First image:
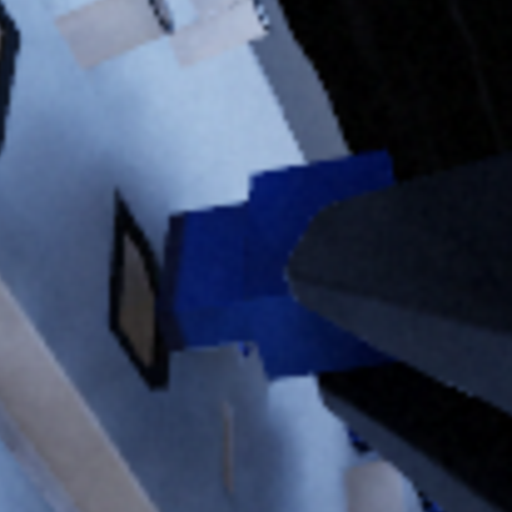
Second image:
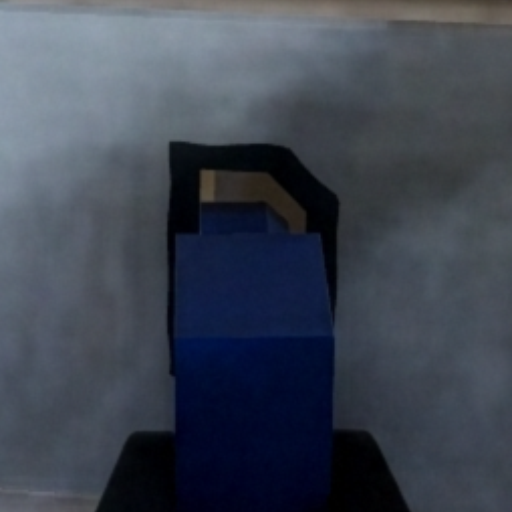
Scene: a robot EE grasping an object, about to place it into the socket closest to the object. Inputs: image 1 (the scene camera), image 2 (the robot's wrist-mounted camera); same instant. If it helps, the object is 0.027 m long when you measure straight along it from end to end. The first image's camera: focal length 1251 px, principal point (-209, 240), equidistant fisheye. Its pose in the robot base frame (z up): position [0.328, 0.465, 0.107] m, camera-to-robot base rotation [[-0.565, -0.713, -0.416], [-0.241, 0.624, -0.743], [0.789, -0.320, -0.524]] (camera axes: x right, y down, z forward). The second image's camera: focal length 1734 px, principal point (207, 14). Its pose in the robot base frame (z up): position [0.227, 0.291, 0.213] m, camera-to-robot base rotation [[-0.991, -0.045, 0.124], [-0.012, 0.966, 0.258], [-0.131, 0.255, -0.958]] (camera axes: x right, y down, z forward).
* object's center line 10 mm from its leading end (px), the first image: (256, 274)
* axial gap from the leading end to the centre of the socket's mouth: 4 mm
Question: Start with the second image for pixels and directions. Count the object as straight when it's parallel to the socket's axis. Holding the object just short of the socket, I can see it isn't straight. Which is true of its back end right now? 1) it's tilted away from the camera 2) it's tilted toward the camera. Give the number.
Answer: 1
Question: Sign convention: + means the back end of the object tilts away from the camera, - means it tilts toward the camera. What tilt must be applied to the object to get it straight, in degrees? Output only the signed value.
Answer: -4
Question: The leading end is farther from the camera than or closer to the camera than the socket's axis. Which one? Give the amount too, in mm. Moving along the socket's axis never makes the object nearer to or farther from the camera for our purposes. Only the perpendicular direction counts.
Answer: 0 mm
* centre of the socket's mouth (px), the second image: (251, 265)
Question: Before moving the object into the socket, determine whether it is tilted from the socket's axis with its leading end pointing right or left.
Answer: left
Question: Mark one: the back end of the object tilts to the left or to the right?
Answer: right
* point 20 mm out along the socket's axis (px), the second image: (225, 361)
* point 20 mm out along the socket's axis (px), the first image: (303, 243)
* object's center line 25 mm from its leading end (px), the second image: (251, 443)
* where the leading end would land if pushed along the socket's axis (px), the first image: (140, 298)
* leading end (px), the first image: (171, 288)
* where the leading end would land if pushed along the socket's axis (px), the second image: (248, 266)
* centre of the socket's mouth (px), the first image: (141, 299)
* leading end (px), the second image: (243, 283)
